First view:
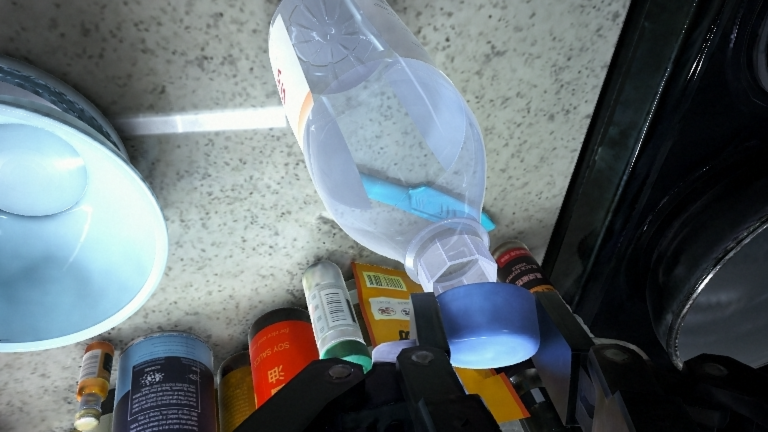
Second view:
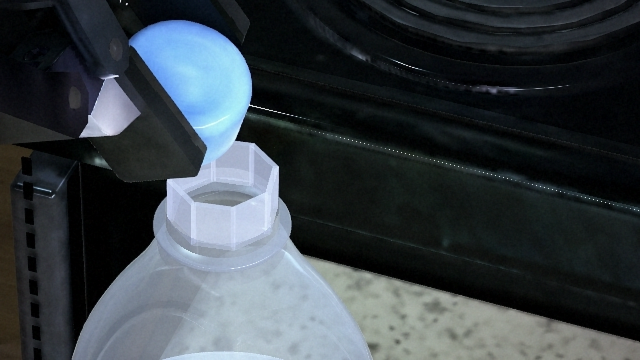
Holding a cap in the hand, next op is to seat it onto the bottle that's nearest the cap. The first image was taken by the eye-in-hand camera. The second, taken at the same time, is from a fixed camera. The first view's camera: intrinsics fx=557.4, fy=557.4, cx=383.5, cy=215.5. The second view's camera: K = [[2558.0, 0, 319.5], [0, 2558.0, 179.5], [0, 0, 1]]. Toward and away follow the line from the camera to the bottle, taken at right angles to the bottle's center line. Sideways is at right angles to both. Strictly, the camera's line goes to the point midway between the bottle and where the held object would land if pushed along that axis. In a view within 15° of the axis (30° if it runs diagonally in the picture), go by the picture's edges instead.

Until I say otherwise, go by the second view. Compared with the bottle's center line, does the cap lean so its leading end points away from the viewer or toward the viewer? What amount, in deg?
19° away
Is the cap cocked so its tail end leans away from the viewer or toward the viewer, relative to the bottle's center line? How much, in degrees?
19° toward
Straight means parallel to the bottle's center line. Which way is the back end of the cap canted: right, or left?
It's canted right.
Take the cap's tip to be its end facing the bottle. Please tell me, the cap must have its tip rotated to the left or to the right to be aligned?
To the right.
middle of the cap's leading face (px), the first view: (481, 304)
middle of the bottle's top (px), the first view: (463, 284)
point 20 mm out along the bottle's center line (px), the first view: (486, 327)
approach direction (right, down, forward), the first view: [-0.27, -0.60, 0.75]
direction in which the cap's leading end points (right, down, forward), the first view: [-0.01, -0.84, 0.55]
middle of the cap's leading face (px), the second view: (172, 108)
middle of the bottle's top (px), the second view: (223, 173)
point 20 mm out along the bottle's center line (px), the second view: (223, 108)
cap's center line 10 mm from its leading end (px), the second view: (182, 86)
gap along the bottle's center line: 19.6 mm
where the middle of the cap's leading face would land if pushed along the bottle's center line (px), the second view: (173, 173)
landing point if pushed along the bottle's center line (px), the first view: (457, 262)
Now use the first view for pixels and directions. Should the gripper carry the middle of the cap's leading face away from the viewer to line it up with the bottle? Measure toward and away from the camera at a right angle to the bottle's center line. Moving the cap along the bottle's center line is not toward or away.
yes
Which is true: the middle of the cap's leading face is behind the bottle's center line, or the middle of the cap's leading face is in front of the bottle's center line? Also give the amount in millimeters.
11.4 mm in front
